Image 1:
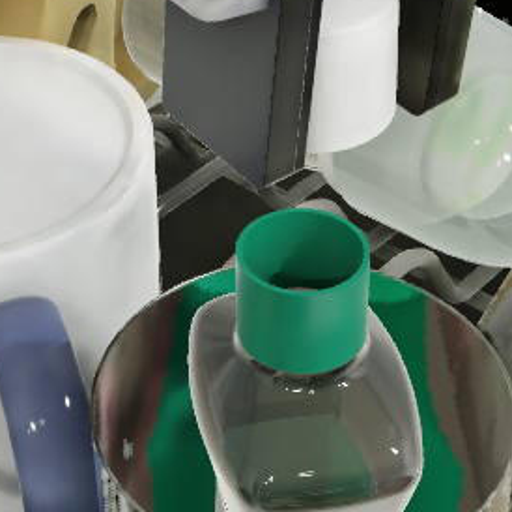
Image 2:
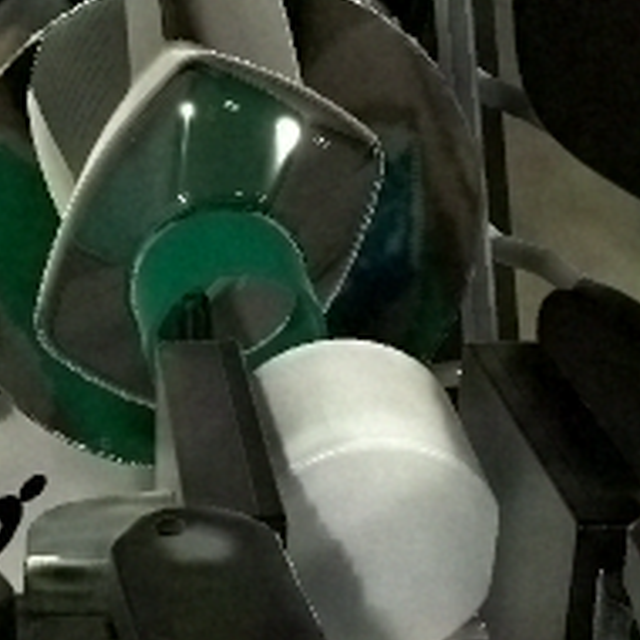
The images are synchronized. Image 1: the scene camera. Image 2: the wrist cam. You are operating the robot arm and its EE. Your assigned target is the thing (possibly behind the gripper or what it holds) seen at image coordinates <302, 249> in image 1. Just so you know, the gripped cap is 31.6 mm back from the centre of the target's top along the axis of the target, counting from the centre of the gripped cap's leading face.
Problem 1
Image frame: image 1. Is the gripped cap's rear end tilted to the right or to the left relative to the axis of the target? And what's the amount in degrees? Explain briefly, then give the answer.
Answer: Leading end at (308, 103)
10 mm back along its center line: (308, 40)
If it were straight, that would be at (309, 40)
The difference has a component of 1.2 px to the left
At about 7.66 px/mm, that's 1.2 / 7.66 = 0.2 mm
Its rear end leans asin(0.2 / 10) = 1° that way, so its leading end points to the right
Answer: Left, 1°
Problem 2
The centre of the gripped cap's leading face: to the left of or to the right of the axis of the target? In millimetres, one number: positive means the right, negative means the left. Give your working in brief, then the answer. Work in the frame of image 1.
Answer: Leading end at (308, 103), target at (302, 249)
Gap along the axis ≈ 31.6 mm
Pushed straight on, it lands at (304, 282)
Its miss has a component of 2.3 px to the right
Scale that way ≈ 6.79 px/mm
Offset = 2.3 / 6.79 = 0.3 mm
Answer: 0.3
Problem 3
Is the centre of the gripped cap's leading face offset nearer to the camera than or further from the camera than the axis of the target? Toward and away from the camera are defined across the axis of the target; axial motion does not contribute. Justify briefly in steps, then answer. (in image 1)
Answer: Image 1: leading end at (308, 103), target at (302, 249)
Image 2: leading end at (333, 449), target at (237, 351)
Let g be the gap along the axis, d the offset away from image 1's camera, and s the offset to the right in image 1
s ≈ 0.3 mm
In image 1 it looks 19.5 mm out along the axis: 0.77 g + 0.64 d = 19.5
In image 2 it looks 6.1 mm across the axis (right is positive): -0.85 d - 0.52 s = 6.1
Solving: g = 31.4 mm, d = -7.4 mm
Answer: Nearer
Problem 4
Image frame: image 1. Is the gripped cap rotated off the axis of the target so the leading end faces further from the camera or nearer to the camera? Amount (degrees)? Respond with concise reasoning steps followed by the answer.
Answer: Leading end at (308, 103)
10 mm back along its center line: (308, 40)
If it were straight, that would be at (309, 40)
The difference has a component of 0.3 px further from the camera
At about 4.05 px/mm, that's 0.3 / 4.05 = 0.1 mm
Its rear end leans asin(0.1 / 10) = 1° that way, so its leading end points nearer to the camera
Answer: Nearer, 1°
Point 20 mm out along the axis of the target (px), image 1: (304, 141)
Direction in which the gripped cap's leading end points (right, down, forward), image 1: [0.06, 0.84, 0.53]
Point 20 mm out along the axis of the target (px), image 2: (262, 441)
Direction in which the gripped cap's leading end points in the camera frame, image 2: [-0.05, -0.44, 0.89]
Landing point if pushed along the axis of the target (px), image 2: (283, 303)
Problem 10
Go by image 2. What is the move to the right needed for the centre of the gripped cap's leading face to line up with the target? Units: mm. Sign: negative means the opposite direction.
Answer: -6.3
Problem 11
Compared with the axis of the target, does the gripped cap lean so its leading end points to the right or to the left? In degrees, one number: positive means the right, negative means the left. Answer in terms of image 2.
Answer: 0
